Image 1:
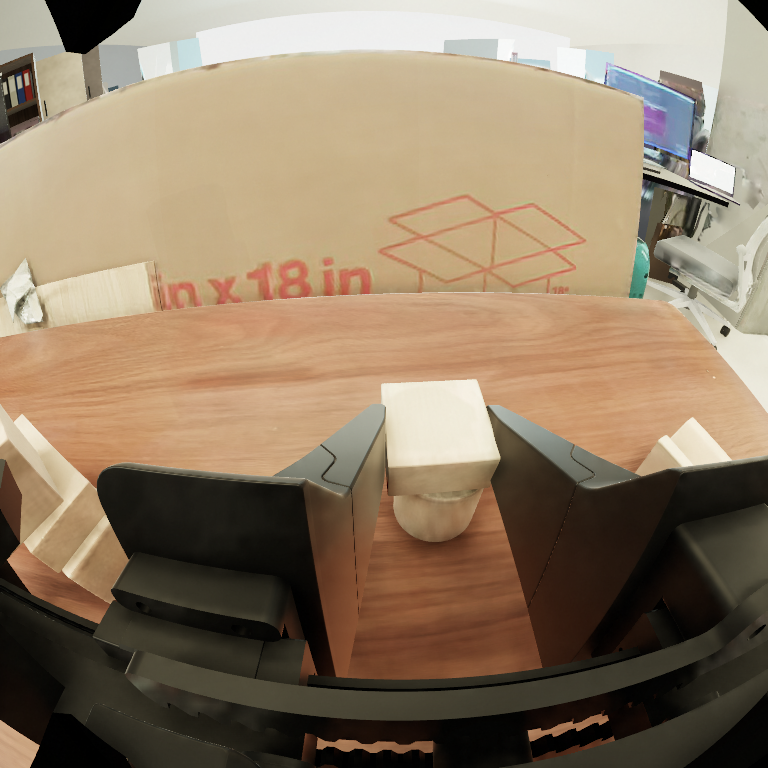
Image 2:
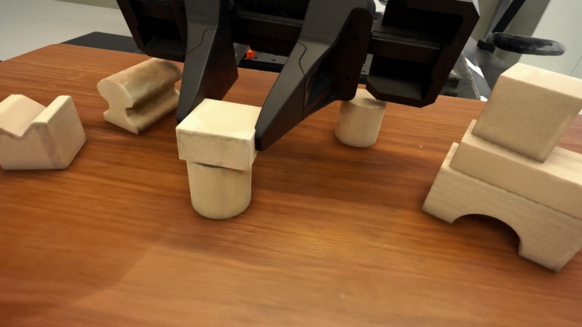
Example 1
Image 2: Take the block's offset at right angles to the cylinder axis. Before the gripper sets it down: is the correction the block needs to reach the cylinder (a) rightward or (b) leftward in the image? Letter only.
b
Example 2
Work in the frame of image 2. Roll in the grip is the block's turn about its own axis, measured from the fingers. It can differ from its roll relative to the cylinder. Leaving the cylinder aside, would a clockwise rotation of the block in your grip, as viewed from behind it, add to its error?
No
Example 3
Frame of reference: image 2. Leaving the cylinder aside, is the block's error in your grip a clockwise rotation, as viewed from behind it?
No
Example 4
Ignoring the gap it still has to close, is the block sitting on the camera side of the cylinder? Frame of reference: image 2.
Yes
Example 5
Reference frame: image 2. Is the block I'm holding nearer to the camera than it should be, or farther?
It's nearer than it should be.
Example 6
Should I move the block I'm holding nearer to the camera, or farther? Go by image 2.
I should move it farther.
